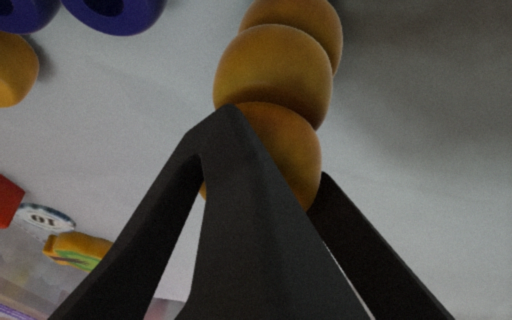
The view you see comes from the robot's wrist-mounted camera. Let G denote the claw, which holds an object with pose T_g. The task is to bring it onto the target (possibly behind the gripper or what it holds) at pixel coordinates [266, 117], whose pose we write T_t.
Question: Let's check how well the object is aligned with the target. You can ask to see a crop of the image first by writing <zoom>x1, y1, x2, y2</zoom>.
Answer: <zoom>190, 60, 360, 230</zoom>
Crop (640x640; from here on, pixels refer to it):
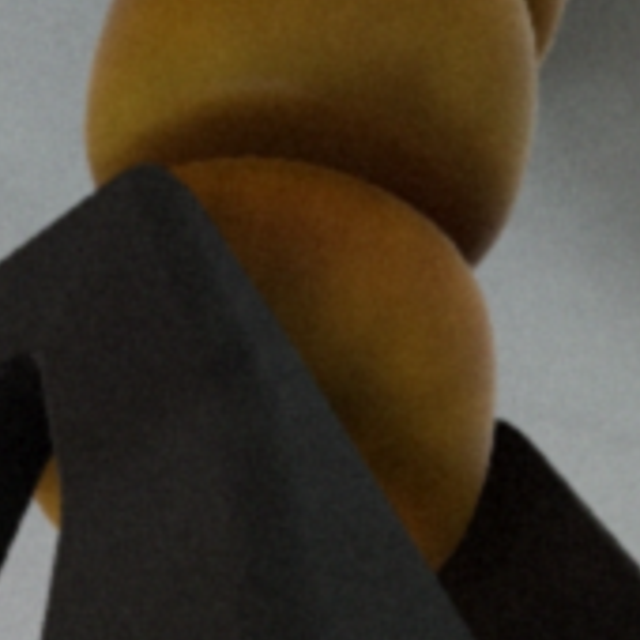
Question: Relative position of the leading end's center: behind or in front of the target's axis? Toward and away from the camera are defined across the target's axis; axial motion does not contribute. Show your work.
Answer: Leading end at (284, 281), target at (288, 216)
Gap along the axis ≈ 1.1 mm
Pushed straight on, it lands at (286, 267)
Its miss has a component of 50.3 px away from the viewer
Scale that way ≈ 9.22 px/mm
Offset = 50.3 / 9.22 = 5.5 mm
=> behind
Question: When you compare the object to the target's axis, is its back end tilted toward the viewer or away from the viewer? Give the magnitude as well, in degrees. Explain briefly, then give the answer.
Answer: If it were straight, the object would be seen about 56° from end-on
It's seen about 52° from end-on
Its back end leans 56 - 52 = 4° toward the viewer, so its leading end points away from the viewer
=> toward, 4°
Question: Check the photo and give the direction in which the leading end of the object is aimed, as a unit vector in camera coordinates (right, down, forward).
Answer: [0.18, -0.80, 0.57]
